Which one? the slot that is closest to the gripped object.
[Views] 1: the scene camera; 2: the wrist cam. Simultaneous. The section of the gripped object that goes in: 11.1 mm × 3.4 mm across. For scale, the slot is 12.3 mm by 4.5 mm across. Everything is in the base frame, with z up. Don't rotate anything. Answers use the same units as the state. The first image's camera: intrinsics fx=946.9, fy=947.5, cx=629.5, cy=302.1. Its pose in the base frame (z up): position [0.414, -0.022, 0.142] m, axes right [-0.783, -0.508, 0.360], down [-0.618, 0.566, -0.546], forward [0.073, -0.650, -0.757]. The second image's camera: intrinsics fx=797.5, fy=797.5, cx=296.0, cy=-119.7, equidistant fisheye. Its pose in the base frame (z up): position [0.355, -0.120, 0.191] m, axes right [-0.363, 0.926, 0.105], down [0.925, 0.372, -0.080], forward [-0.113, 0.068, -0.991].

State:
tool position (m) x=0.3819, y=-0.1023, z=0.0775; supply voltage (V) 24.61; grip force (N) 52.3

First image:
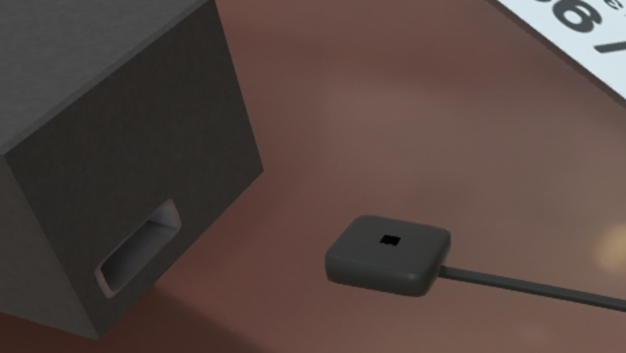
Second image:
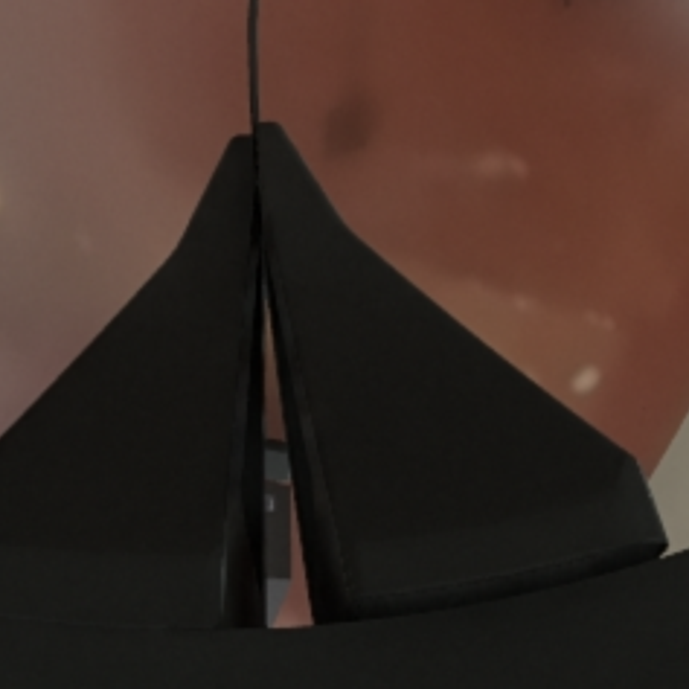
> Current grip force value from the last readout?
52.3 N
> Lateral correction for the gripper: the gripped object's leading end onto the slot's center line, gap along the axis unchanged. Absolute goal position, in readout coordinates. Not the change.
x=0.3786, y=-0.1031, z=0.0684
